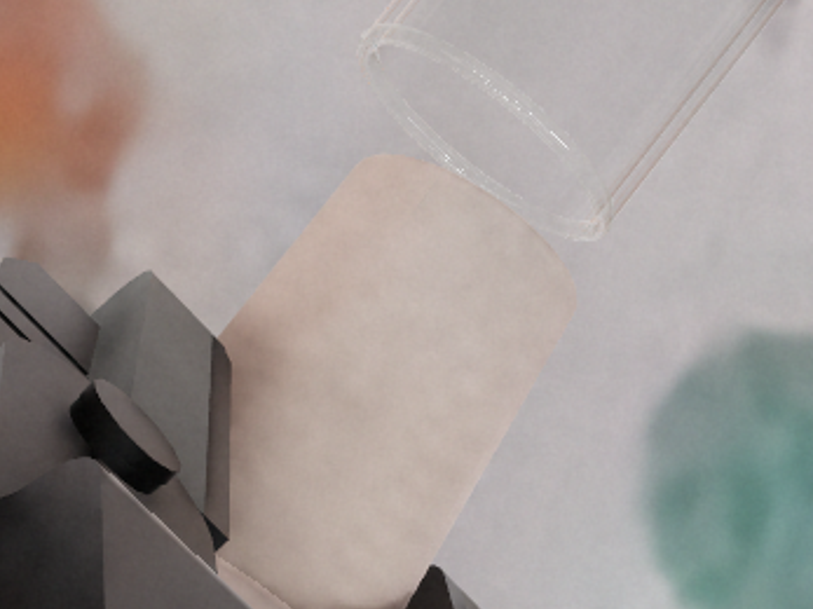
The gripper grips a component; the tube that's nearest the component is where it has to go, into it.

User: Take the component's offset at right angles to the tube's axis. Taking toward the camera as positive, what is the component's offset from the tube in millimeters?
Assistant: 4.3 mm

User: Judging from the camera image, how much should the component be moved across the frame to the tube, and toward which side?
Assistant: 3.0 mm toward the left

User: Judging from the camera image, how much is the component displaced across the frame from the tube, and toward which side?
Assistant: 3.0 mm toward the right

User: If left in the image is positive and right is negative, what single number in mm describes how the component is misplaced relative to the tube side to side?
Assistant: -3.0 mm

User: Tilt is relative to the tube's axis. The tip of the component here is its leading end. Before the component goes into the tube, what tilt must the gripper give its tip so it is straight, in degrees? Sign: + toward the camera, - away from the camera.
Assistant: +6°

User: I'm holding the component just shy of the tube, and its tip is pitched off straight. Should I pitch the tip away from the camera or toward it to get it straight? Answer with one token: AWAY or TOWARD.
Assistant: TOWARD

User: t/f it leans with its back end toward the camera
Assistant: true

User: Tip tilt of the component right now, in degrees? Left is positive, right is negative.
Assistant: +4°

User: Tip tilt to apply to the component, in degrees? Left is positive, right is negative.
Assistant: -4°
